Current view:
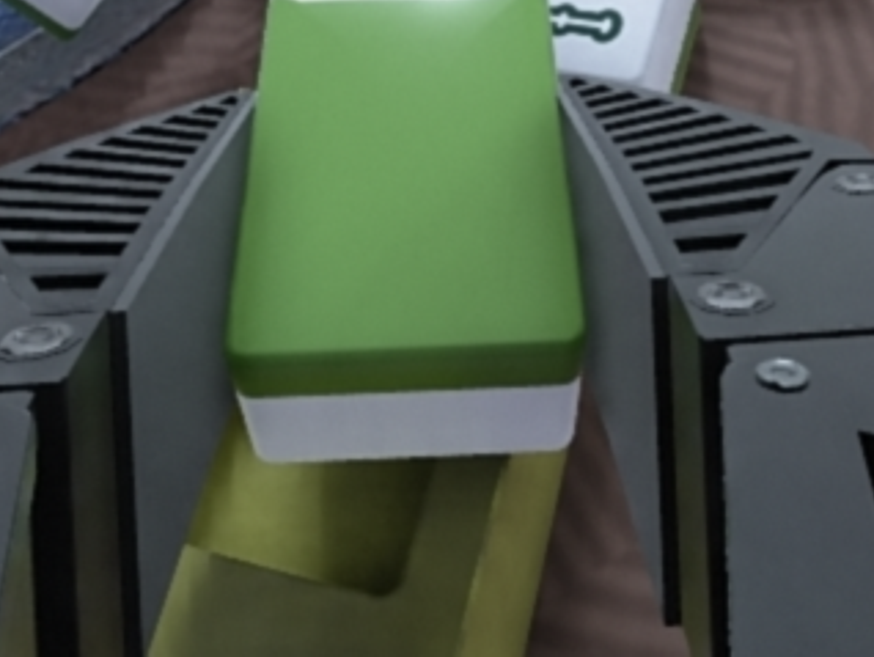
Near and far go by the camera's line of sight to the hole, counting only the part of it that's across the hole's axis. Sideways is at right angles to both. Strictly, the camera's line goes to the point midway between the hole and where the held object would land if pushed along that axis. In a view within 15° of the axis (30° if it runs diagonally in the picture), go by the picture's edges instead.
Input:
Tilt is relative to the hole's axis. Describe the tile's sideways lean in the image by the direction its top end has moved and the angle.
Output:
Right, 11°
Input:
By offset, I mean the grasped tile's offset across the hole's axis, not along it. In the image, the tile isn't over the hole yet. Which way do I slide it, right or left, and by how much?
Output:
Left, 14.7 mm
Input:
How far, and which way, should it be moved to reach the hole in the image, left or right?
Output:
14.7 mm left
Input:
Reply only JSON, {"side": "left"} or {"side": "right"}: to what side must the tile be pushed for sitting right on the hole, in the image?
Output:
{"side": "left"}
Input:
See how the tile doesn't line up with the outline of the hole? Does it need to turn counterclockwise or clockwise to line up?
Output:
clockwise
